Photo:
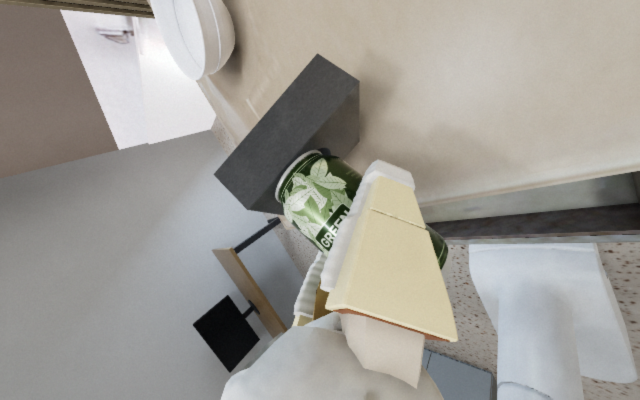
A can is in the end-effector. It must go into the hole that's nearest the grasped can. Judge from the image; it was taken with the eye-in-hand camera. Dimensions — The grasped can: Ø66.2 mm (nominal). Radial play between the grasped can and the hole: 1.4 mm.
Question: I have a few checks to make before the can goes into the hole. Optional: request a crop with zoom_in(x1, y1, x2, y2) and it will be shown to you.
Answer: zoom_in(210, 100, 360, 250)
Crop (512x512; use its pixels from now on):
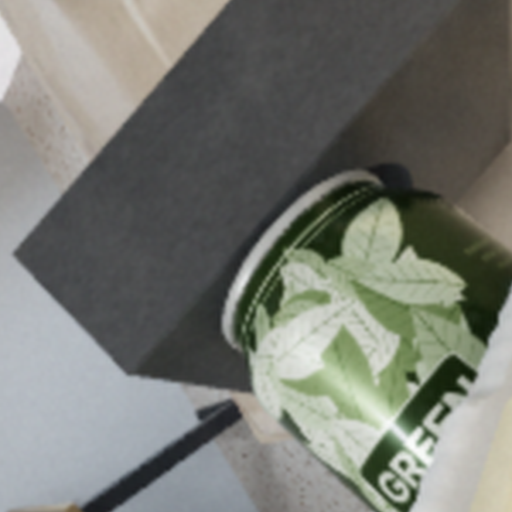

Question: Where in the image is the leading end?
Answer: [304, 261]

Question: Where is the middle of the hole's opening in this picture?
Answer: [329, 266]

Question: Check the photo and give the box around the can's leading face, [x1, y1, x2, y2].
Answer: [220, 168, 378, 345]

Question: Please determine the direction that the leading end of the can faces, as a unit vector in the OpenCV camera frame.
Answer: [-0.74, -0.64, 0.23]

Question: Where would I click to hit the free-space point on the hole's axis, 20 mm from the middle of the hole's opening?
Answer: [380, 311]

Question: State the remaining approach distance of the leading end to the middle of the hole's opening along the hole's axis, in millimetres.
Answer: 2.7 mm

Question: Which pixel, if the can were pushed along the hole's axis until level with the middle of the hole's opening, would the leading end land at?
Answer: [296, 254]
